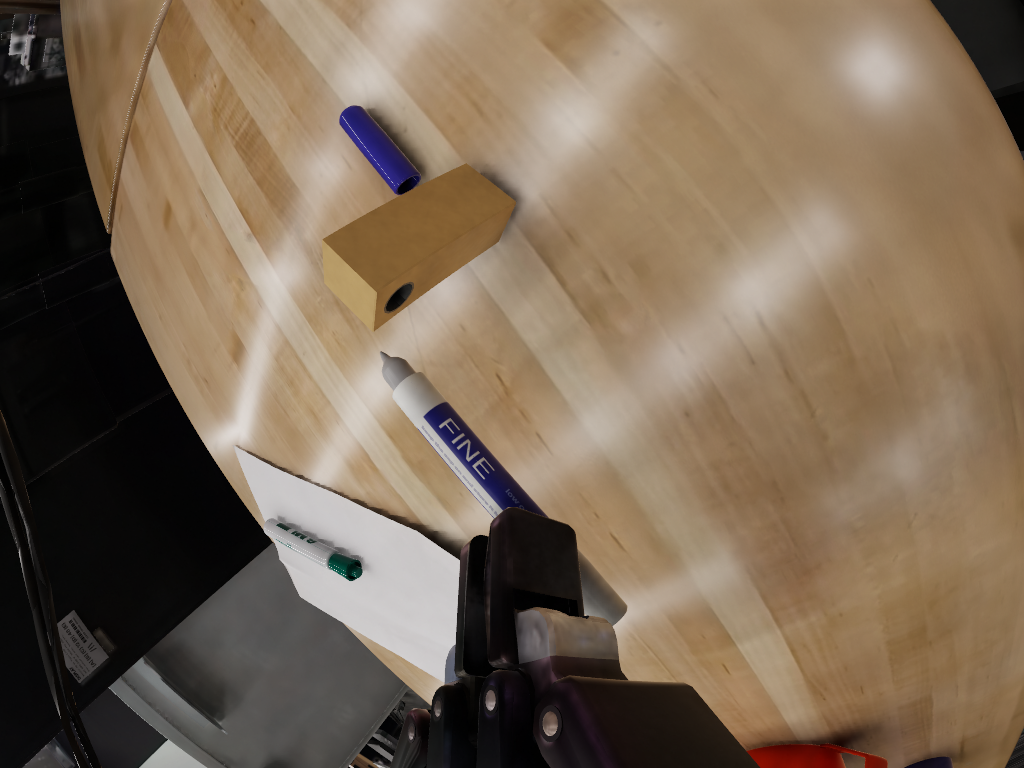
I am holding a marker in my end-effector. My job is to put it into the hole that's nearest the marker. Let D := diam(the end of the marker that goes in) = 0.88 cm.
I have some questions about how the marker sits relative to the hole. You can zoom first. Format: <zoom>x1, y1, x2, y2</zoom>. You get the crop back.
<zoom>270, 240, 480, 450</zoom>
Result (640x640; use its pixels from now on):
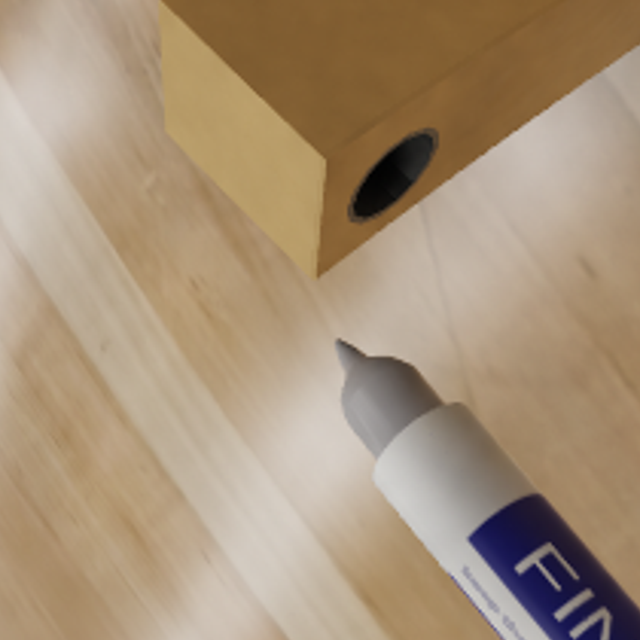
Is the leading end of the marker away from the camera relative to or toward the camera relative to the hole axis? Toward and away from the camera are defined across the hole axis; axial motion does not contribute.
away
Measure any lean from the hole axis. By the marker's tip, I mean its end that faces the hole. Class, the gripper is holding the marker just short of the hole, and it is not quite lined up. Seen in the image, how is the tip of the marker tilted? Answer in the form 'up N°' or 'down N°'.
up 5°
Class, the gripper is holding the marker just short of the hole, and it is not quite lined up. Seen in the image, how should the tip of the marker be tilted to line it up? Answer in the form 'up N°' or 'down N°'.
down 5°
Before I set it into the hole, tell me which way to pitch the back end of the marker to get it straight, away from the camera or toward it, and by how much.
Away from the camera by 11°
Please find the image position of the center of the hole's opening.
(393, 176)
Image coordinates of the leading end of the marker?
(337, 341)
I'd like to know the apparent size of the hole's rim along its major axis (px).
110 px
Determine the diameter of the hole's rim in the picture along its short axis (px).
39 px
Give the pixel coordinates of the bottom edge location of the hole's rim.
(355, 216)
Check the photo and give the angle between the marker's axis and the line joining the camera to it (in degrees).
61°
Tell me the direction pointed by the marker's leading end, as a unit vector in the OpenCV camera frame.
[-0.66, -0.71, 0.25]
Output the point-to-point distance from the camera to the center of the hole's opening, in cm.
13.3 cm
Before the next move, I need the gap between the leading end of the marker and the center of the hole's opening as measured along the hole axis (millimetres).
5 mm
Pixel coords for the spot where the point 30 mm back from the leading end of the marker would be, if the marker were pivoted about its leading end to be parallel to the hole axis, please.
(548, 547)
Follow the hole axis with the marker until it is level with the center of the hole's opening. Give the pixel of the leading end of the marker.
(302, 306)
